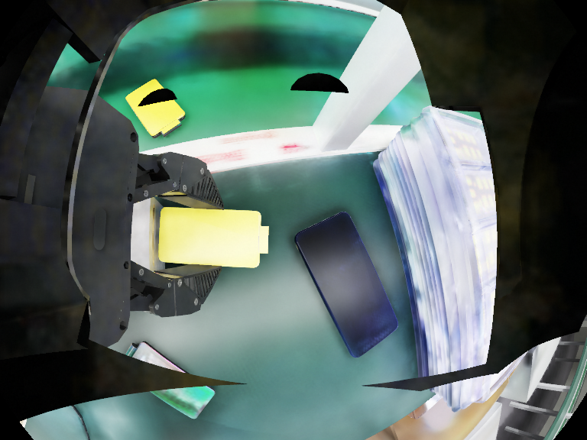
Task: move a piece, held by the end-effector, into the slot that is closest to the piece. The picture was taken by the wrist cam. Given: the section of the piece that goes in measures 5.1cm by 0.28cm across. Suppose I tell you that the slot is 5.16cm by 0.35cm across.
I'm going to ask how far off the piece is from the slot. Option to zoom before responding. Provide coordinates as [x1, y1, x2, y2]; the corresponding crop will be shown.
[100, 180, 260, 340]
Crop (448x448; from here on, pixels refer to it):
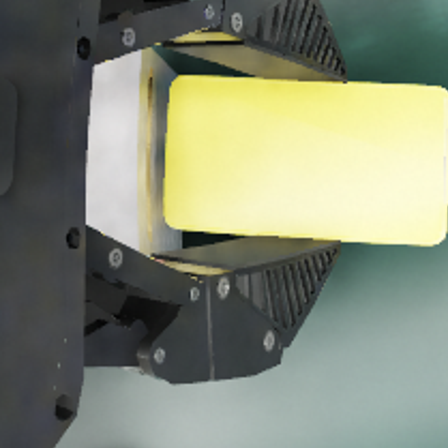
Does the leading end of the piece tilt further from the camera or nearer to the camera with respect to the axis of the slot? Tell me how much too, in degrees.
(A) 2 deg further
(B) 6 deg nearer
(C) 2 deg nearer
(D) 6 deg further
D
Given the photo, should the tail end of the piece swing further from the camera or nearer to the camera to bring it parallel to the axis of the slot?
further
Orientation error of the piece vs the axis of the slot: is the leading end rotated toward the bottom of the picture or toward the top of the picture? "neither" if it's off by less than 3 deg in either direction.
up
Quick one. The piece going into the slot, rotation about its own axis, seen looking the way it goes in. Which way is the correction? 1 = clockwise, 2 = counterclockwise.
1
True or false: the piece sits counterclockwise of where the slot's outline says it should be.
True.
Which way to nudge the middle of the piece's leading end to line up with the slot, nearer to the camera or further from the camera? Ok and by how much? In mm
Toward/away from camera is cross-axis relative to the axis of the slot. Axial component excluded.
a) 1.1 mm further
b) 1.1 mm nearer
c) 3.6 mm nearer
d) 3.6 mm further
c
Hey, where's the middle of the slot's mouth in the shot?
(148, 152)
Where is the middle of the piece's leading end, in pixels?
(165, 151)
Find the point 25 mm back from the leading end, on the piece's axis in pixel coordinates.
(234, 155)
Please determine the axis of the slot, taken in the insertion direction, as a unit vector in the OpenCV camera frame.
[-0.97, 0.05, -0.25]
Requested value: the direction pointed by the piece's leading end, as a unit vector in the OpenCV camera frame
[-0.99, -0.05, -0.15]
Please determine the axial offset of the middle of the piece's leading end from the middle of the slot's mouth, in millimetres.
5.0
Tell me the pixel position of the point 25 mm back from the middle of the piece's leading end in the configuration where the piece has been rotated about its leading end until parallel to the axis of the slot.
(236, 147)
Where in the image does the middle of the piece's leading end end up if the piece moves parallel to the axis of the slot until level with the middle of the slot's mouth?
(151, 151)
